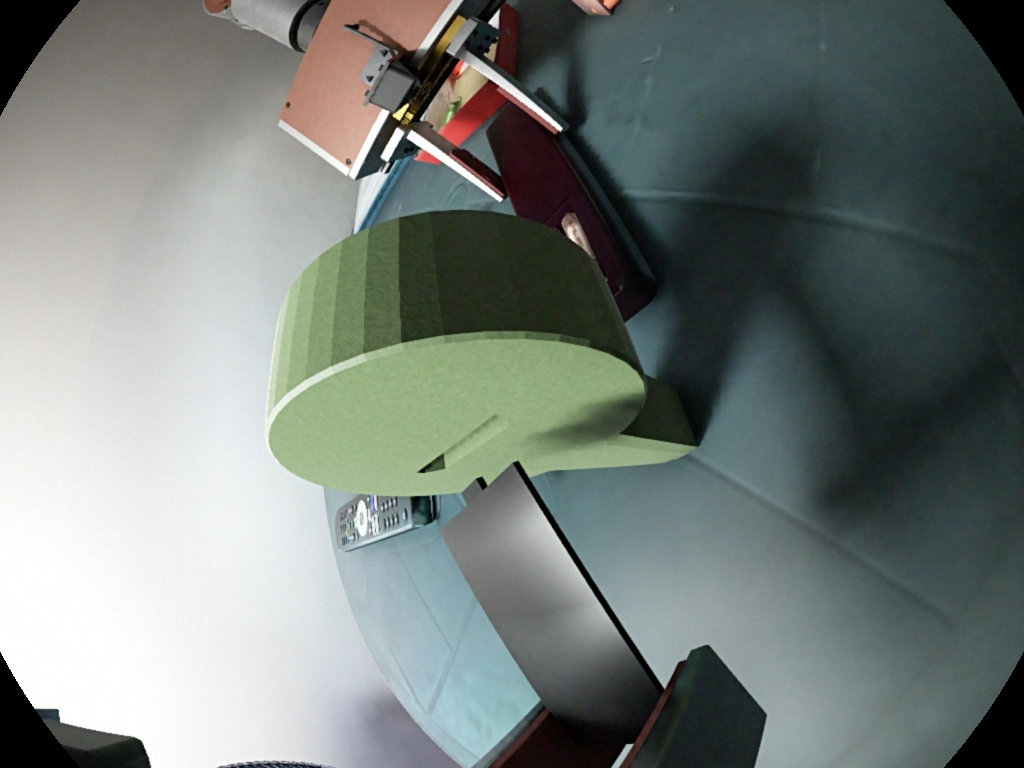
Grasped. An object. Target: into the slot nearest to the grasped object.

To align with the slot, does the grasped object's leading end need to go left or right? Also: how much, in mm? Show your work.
Leading end at (471, 485), slot at (461, 449)
Gap along the axis ≈ 7.4 mm
Pushed straight in, it lands at (465, 448)
Its miss has a component of 3.8 px right
Scale that way ≈ 5.21 px/mm
Offset = 3.8 / 5.21 = 0.7 mm
Final answer: 0.7 mm left

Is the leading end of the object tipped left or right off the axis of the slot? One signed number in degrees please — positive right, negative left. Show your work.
Leading end at (471, 485)
50 mm back along its center line: (611, 709)
If it were straight, that would be at (524, 743)
The difference has a component of 93.1 px right
At about 5.72 px/mm, that's 93.1 / 5.72 = 16.3 mm
Its back end leans asin(16.3 / 50) = 19° that way, so its leading end points left
Final answer: -19

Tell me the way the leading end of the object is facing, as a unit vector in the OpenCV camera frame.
[-0.50, -0.77, 0.39]

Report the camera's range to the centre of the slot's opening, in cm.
7.7 cm

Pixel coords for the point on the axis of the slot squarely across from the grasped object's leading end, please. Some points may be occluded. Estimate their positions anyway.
(467, 485)
